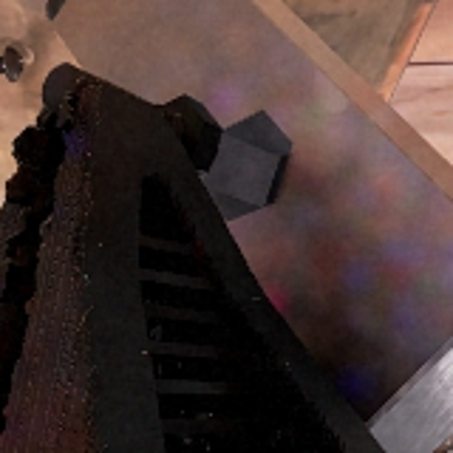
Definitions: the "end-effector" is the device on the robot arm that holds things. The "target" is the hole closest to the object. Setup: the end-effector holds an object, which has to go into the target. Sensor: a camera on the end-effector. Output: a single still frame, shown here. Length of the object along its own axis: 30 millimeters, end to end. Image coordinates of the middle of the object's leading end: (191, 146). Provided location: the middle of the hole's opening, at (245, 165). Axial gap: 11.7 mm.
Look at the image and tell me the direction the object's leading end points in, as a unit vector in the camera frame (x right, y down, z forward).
[0.71, 0.31, 0.63]
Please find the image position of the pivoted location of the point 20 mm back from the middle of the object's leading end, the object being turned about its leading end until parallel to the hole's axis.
(103, 112)
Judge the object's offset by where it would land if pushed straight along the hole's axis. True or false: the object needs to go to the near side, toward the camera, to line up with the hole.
True
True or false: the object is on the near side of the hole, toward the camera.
False
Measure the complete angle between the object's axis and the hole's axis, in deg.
2
